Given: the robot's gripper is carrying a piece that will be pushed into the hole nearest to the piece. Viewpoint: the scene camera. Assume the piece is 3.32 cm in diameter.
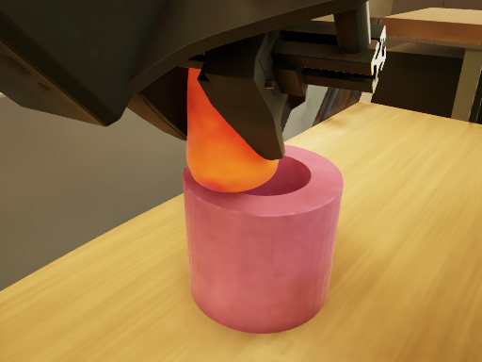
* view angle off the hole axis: 64 degrees
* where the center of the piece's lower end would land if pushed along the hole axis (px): [234, 174]
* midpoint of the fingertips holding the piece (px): [237, 121]
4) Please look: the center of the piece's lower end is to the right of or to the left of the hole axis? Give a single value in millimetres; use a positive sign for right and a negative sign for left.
-10
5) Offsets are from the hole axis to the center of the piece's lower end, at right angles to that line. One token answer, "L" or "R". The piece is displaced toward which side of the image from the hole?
L
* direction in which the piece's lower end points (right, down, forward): [0.06, 0.79, 0.60]
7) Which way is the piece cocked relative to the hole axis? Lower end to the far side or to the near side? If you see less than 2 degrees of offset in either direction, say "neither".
far side
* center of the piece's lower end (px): [234, 167]
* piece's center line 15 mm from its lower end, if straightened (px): [234, 129]
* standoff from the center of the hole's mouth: 3 mm
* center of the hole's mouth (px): [262, 171]
